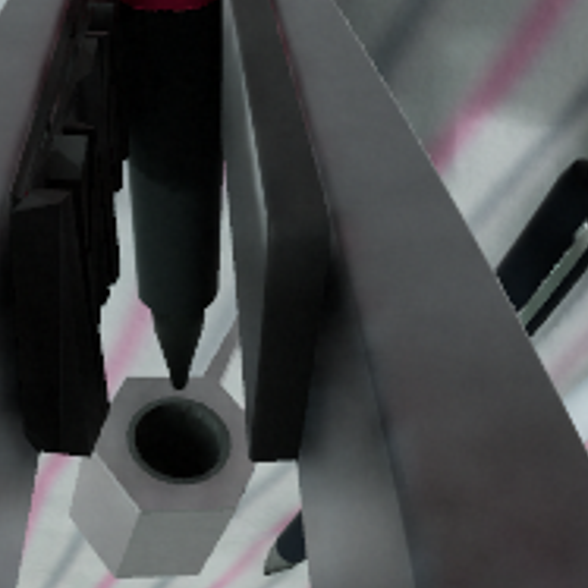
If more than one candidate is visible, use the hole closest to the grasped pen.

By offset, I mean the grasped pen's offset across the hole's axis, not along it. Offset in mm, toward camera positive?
-6.8 mm

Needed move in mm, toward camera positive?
6.8 mm

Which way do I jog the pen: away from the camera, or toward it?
toward

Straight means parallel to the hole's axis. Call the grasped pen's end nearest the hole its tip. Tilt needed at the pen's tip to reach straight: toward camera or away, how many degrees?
Away, 5°

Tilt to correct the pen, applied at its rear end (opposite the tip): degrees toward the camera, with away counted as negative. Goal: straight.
5°

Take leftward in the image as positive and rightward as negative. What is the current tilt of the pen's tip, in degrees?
-13°

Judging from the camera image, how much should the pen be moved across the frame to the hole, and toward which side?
2.3 mm toward the right

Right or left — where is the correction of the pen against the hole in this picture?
Right

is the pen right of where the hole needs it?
no
